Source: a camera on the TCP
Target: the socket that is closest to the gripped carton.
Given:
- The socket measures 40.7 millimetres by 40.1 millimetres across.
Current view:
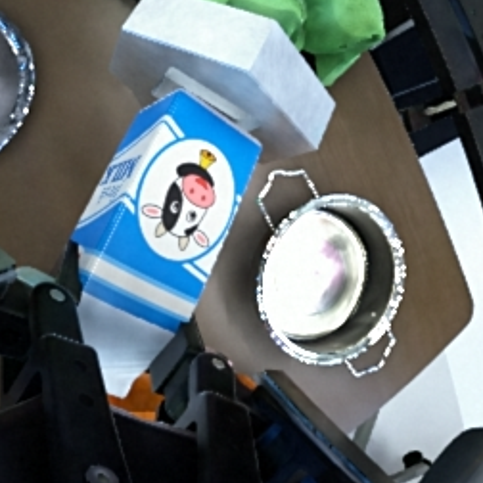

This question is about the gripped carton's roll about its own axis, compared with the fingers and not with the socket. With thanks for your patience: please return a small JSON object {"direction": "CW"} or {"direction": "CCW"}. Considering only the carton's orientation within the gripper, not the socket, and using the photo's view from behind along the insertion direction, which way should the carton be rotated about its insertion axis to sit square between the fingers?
{"direction": "CCW"}

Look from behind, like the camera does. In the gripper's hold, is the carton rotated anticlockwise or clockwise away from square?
It's rotated clockwise by 7 degrees.

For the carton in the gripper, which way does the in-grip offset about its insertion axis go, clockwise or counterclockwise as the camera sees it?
clockwise

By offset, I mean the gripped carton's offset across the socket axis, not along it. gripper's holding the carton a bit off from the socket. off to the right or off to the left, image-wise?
to the right

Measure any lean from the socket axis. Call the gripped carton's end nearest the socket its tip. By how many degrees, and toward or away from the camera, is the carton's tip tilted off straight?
8 degrees, away from the camera.

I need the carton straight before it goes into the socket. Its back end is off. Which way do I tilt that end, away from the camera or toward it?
Away from the camera.

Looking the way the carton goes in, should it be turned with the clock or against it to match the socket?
Against it

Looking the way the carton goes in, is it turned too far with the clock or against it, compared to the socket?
With it

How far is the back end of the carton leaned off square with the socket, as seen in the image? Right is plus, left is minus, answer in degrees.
2°
